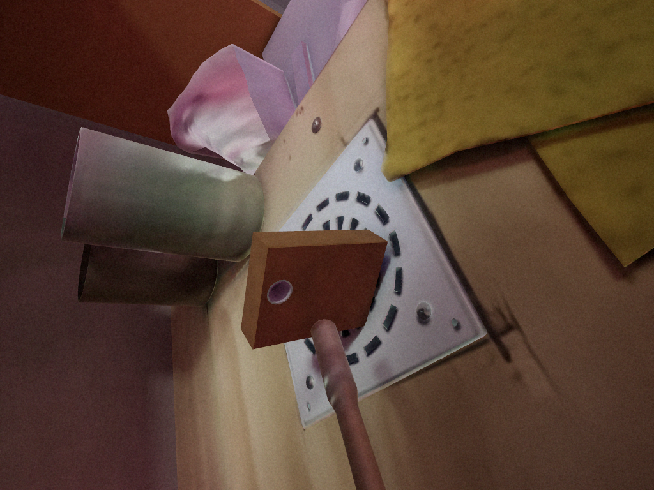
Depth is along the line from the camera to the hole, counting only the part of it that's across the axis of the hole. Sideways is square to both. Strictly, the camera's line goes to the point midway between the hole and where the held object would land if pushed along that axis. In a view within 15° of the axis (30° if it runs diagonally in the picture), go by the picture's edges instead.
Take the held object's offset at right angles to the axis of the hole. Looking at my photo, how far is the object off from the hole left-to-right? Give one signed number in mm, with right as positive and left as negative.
+4 mm
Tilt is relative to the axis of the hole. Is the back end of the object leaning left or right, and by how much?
Left, 18°
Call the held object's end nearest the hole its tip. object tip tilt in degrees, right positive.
18
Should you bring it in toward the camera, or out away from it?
In toward the camera
